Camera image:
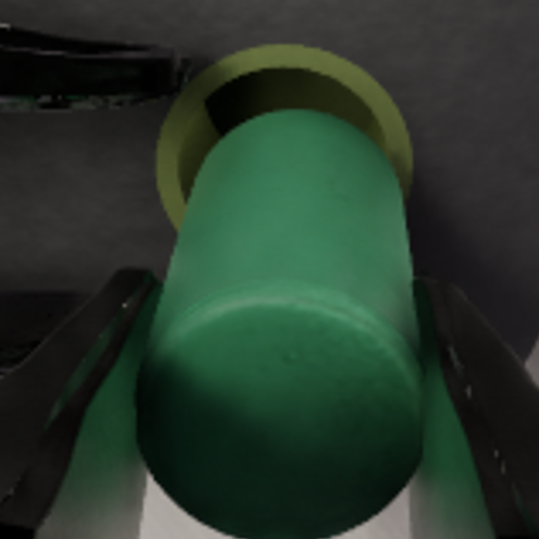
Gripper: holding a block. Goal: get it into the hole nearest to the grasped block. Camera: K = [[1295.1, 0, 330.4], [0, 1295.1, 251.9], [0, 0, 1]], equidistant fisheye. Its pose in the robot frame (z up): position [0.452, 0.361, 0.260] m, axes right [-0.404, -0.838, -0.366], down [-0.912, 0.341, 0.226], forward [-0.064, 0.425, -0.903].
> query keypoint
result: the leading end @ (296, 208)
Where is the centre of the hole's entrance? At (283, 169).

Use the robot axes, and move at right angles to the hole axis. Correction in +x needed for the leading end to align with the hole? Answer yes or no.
yes
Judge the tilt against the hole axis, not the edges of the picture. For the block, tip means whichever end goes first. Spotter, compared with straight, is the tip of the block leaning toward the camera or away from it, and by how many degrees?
Away from the camera, 4.2°
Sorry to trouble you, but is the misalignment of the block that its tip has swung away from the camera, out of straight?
Yes
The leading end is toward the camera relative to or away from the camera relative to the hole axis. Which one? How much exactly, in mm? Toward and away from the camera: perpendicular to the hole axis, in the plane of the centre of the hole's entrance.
3.7 mm away
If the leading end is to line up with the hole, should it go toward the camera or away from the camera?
toward
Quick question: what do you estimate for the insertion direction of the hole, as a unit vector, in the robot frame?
[0.35, 0.23, -0.91]
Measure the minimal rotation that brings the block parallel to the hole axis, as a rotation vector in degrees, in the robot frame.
[-2, -3, -2]
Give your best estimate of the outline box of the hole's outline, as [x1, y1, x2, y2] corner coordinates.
[177, 67, 389, 265]
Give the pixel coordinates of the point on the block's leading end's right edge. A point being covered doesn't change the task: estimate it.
(402, 217)
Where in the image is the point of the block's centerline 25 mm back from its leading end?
(291, 278)
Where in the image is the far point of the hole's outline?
(276, 265)
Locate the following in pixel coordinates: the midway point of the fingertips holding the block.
(291, 263)
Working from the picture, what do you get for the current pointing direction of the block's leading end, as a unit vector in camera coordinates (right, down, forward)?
[0.00, -0.38, 0.92]
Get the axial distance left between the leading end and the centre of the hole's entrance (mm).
5.4
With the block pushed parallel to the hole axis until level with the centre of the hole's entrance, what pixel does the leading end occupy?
(297, 193)
